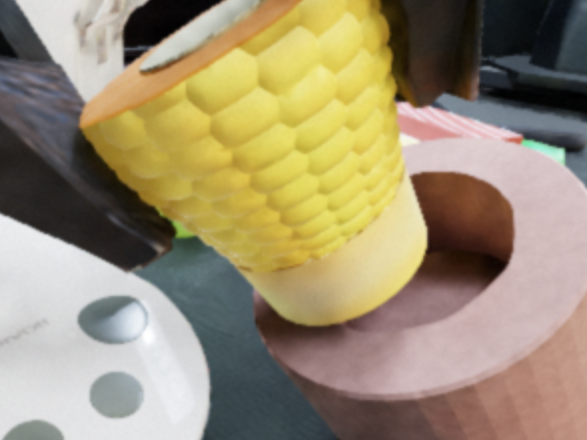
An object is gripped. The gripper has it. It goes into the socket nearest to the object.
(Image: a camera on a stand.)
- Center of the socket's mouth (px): x=399, y=242
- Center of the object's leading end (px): x=344, y=261
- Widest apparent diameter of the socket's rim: 223 px
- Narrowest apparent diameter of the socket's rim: 147 px
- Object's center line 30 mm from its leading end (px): x=245, y=94
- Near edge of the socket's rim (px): x=445, y=319
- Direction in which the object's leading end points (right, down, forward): [0.50, 0.74, 0.46]
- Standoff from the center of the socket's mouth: 2.3 mm
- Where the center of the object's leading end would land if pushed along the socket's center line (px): x=350, y=270

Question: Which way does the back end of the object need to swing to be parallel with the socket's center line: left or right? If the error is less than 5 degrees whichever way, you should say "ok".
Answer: ok

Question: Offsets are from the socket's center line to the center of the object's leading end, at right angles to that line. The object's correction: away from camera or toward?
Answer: Away from the camera.

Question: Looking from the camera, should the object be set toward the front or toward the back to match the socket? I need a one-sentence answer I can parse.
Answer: It should be set toward the back.

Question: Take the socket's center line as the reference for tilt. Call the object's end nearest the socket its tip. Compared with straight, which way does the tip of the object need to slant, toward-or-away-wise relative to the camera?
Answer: Away from the camera

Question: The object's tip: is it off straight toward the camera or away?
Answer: Toward, by 5°.
